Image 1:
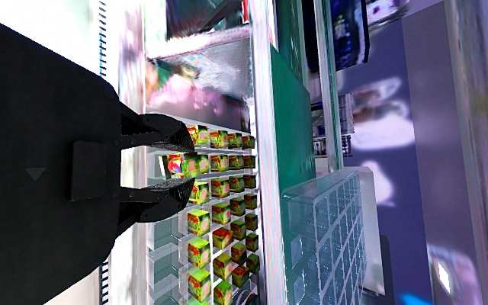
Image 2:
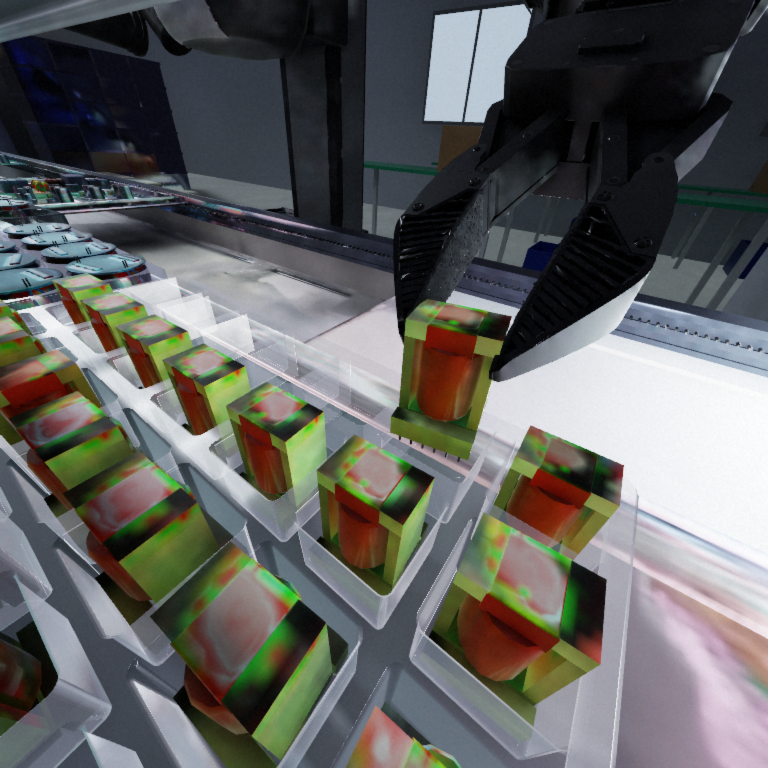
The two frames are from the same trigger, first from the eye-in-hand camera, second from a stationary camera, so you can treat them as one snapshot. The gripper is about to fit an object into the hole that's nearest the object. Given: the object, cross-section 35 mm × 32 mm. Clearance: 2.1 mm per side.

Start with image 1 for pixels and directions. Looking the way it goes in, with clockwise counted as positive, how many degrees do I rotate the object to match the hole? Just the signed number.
+11
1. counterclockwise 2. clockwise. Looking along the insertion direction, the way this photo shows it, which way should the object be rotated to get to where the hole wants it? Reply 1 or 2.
2
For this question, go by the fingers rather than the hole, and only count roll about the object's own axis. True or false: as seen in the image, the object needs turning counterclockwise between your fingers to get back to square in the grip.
False
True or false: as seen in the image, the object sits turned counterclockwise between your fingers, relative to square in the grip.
True
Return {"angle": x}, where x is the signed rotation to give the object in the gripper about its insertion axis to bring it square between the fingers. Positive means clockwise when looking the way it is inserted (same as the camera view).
{"angle": 11}
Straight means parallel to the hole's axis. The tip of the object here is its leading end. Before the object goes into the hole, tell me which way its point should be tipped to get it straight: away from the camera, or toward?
Away
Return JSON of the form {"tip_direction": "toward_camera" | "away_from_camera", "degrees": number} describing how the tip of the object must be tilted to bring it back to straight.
{"tip_direction": "away_from_camera", "degrees": 2}
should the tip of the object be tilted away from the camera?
yes
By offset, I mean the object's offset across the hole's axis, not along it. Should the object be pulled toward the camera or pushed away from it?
pulled
